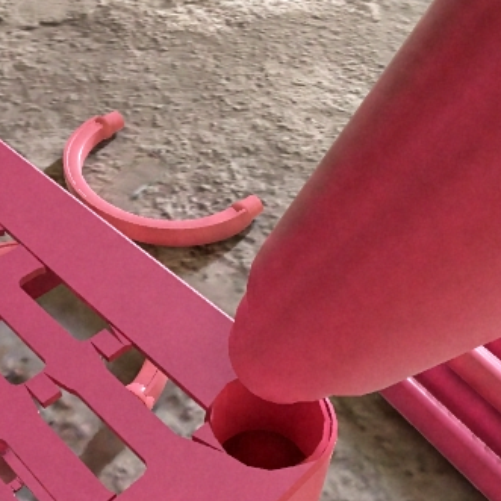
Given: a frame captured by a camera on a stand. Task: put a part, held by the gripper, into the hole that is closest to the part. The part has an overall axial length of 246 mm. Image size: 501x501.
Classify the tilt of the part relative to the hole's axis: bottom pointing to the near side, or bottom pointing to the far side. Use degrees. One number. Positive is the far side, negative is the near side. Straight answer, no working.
21
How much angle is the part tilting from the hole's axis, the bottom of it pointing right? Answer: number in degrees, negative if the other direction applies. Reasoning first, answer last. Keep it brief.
Bottom at (281, 349)
50 mm back along its center line: (441, 216)
If it were straight, that would be at (319, 66)
The difference has a component of 132.1 px right
At about 9.98 px/mm, that's 132.1 / 9.98 = 13.2 mm
Its rear end leans asin(13.2 / 50) = 15° that way, so its bottom points left
Final answer: -15
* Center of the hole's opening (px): (267, 418)
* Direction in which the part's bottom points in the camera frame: [-0.22, 0.33, 0.92]
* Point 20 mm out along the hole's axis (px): (275, 353)
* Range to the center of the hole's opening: 12.6 cm
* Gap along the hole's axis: 21.2 mm
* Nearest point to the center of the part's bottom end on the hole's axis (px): (276, 348)
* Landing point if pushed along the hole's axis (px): (271, 418)
